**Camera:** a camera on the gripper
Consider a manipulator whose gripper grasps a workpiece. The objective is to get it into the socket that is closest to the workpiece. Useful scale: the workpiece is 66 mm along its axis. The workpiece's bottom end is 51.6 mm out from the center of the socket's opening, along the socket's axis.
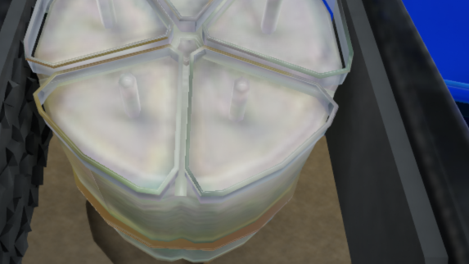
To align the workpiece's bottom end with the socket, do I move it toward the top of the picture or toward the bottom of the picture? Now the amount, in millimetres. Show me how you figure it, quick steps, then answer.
Leading end at (186, 165), socket at (160, 206)
Gap along the axis ≈ 51.6 mm
Pushed straight in, it lands at (138, 217)
Its miss has a component of 12.5 px toward the bottom of the picture
Scale that way ≈ 3.77 px/mm
Offset = 12.5 / 3.77 = 3.3 mm
Answer: up, 3.3 mm
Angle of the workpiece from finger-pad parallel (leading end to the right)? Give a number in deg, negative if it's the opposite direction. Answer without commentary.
-1
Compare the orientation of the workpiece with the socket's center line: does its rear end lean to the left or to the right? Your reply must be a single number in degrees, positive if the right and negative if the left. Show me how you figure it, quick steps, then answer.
Leading end at (186, 165)
50 mm back along its center line: (187, 64)
If it were straight, that would be at (277, 68)
The difference has a component of 86.9 px to the left
At about 7.15 px/mm, that's 86.9 / 7.15 = 12.2 mm
Its rear end leans asin(12.2 / 50) = 14° that way, so its leading end points to the right
Answer: -14
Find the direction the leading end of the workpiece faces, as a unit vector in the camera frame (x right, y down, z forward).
[0.03, 0.37, 0.93]
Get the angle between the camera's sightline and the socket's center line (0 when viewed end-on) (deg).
17 degrees
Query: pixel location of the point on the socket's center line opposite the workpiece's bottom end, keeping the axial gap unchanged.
(215, 151)
